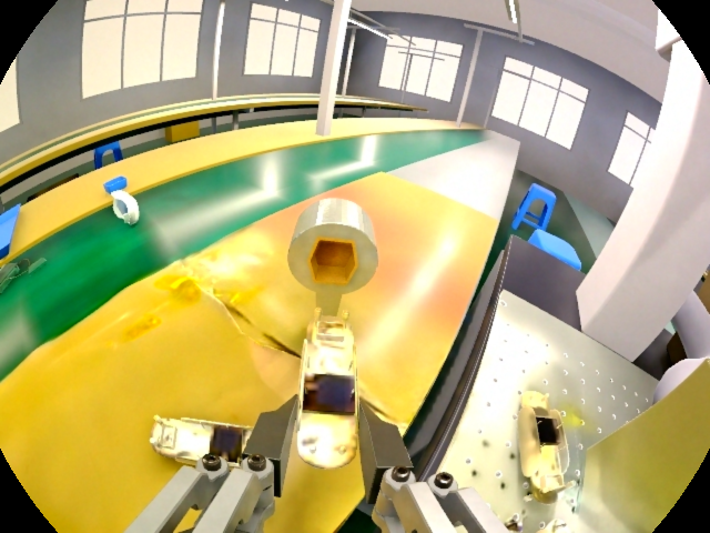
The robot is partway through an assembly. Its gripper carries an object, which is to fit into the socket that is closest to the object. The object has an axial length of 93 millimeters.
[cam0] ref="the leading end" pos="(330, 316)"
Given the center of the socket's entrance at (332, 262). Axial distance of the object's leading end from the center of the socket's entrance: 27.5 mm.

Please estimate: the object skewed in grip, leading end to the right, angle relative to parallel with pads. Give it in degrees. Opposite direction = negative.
-3
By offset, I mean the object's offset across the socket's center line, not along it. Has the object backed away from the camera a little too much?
Yes
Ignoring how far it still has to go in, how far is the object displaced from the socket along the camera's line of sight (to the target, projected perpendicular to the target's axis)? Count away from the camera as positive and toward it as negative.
+22.0 mm
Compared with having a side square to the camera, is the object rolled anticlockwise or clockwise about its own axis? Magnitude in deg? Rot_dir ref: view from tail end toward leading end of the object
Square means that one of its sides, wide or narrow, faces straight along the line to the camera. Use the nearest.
Clockwise, 4°
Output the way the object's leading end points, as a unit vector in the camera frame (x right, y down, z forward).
[-0.03, -0.64, 0.77]
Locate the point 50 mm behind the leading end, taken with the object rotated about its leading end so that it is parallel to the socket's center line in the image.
(328, 387)
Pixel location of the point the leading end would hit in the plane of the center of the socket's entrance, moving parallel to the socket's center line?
(331, 287)
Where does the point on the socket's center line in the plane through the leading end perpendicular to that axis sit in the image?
(331, 291)
